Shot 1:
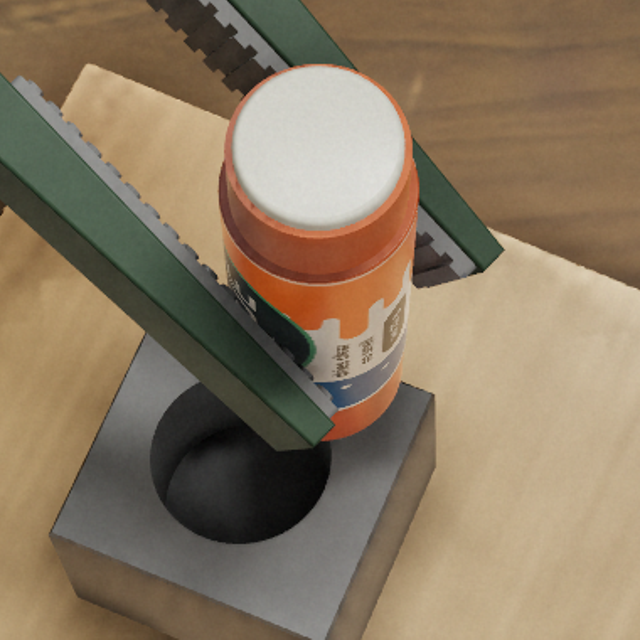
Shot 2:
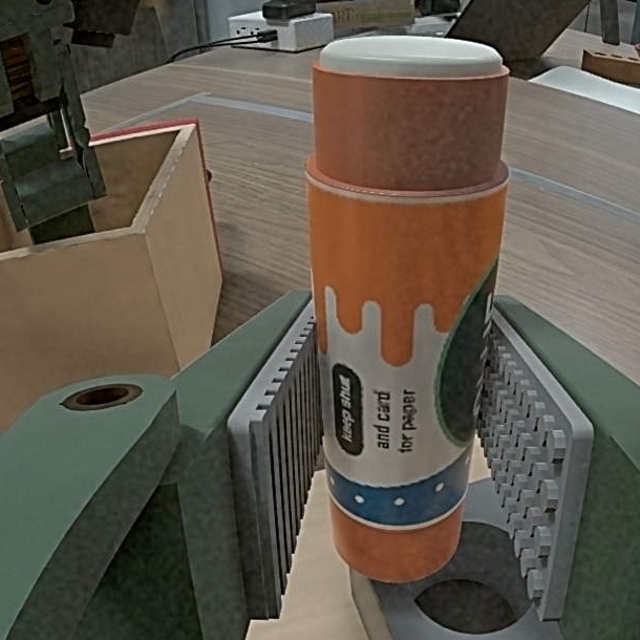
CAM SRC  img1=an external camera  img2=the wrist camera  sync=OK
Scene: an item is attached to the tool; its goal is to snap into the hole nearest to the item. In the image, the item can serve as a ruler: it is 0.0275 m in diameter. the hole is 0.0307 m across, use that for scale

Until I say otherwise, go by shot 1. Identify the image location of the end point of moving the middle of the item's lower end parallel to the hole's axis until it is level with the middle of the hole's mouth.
(323, 391)
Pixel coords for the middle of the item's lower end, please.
(319, 362)
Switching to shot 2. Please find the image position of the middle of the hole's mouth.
(472, 574)
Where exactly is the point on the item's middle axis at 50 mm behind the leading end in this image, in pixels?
(402, 330)
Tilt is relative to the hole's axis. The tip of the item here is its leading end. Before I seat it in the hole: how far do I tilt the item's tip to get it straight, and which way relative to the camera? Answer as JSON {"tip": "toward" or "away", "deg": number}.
{"tip": "away", "deg": 4}
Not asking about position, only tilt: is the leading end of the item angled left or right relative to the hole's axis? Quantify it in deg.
0 deg
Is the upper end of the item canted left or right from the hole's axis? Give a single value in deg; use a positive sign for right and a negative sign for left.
0
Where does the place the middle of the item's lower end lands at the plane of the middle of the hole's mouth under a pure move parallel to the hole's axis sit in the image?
(395, 566)
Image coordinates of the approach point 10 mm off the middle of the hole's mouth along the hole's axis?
(477, 550)
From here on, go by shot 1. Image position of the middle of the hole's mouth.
(240, 456)
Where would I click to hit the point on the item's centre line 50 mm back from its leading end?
(319, 258)
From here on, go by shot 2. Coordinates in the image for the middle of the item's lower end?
(395, 530)
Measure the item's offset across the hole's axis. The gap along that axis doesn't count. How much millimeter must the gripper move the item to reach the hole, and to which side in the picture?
18.1 mm to the right
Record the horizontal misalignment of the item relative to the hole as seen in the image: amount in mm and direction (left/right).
18.1 mm left
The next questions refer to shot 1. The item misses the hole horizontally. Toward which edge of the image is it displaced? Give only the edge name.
right
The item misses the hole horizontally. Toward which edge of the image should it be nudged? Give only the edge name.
left
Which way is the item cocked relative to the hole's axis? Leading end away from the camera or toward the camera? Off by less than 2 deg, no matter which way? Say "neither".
Away
